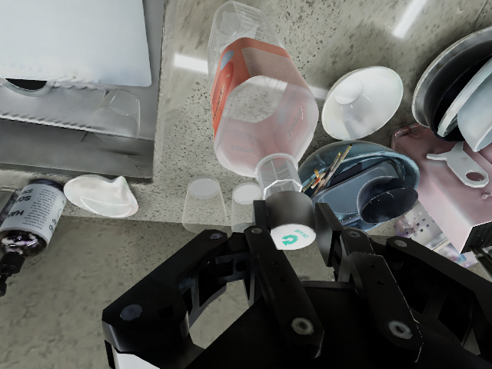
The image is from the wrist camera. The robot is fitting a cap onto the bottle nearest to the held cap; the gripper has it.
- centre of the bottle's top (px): (282, 192)
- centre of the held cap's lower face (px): (286, 206)
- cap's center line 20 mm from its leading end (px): (289, 233)
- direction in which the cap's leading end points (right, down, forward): [0.02, -0.74, 0.67]
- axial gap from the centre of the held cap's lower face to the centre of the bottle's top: 11.9 mm
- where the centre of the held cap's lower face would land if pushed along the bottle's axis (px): (282, 193)
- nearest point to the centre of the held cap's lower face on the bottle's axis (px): (286, 206)
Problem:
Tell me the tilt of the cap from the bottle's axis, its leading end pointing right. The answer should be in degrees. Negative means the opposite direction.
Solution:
+9
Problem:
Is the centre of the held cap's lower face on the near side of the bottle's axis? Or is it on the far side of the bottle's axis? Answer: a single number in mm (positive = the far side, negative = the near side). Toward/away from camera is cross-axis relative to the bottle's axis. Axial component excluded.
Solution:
+0.4
